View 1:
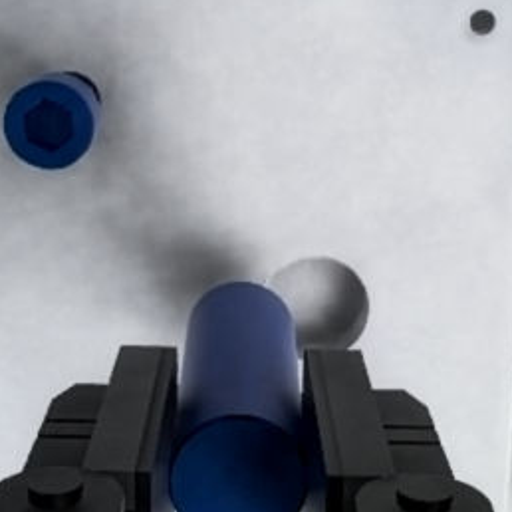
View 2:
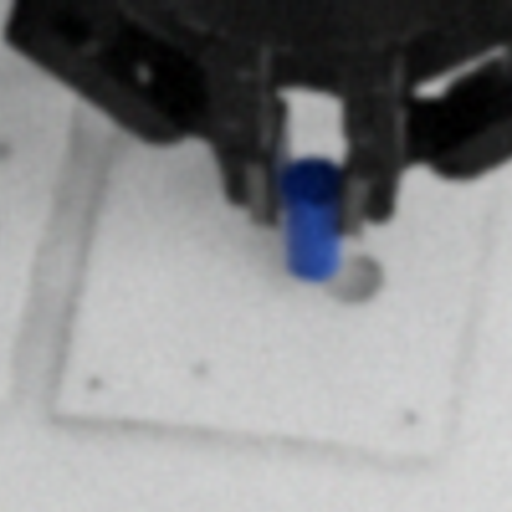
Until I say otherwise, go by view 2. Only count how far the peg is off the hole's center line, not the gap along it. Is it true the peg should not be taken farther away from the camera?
Yes
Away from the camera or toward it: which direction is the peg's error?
Away from the camera.
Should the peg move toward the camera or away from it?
toward
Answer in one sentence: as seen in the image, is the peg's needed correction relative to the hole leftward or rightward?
Its needed correction is rightward.
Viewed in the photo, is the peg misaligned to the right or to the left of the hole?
Left
